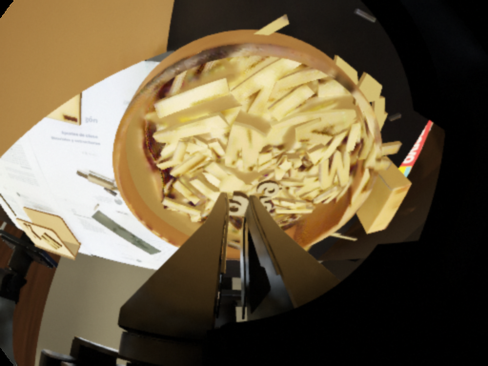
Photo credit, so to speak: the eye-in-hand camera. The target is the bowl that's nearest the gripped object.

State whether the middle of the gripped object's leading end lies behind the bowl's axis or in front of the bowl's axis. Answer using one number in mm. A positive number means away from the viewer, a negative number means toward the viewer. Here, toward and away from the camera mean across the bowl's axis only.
0.2
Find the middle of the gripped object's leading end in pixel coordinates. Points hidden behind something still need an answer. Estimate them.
(236,202)
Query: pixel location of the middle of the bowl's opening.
(251,200)
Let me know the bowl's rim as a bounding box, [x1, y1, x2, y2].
[118, 57, 376, 258]
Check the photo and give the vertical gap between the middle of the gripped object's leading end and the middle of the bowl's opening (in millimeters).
1.0 mm
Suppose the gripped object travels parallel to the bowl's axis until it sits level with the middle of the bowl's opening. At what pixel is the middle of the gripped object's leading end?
(236,201)
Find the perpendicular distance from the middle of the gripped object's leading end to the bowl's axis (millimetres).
8.3 mm
